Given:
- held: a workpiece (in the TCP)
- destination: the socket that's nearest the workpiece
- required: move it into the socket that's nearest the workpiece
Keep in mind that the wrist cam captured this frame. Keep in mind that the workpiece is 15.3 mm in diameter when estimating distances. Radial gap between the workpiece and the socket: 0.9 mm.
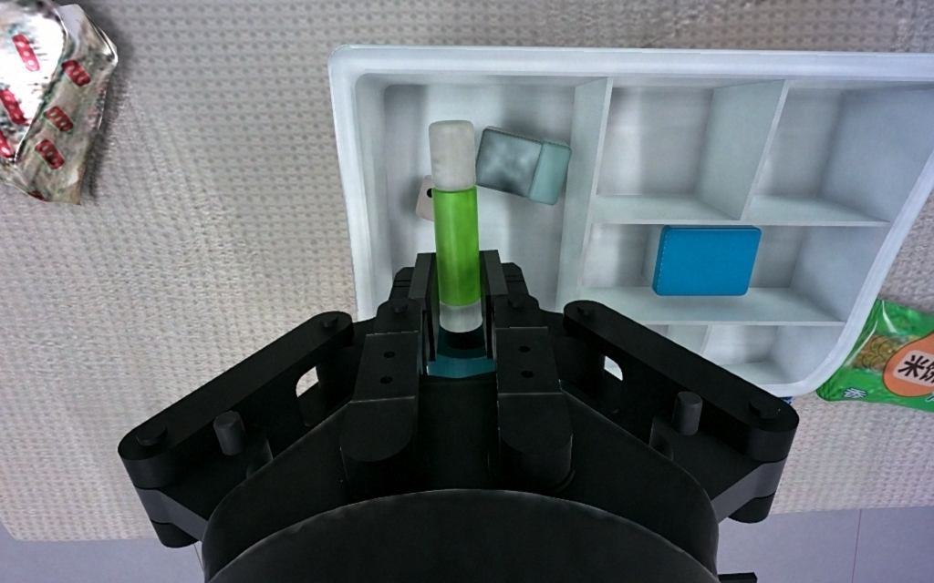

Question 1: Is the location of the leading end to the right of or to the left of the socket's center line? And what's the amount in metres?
Left, 0.0018 m
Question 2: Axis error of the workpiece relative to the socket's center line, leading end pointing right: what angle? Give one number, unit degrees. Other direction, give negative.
0
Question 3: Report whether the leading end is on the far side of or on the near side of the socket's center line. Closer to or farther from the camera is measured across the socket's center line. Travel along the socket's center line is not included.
Far side
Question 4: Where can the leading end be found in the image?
(461, 322)
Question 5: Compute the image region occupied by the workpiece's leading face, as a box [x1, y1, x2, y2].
[440, 313, 482, 333]
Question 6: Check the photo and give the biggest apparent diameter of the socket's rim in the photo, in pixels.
47 px
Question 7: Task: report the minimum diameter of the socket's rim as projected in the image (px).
23 px
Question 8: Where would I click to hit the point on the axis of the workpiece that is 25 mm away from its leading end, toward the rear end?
(457, 258)
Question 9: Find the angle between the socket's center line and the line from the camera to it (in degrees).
61 degrees
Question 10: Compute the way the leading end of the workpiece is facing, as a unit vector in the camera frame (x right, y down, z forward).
[0.04, 0.91, 0.41]
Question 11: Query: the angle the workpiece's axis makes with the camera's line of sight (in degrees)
63 degrees
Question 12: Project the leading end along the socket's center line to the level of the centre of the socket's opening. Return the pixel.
(461, 332)
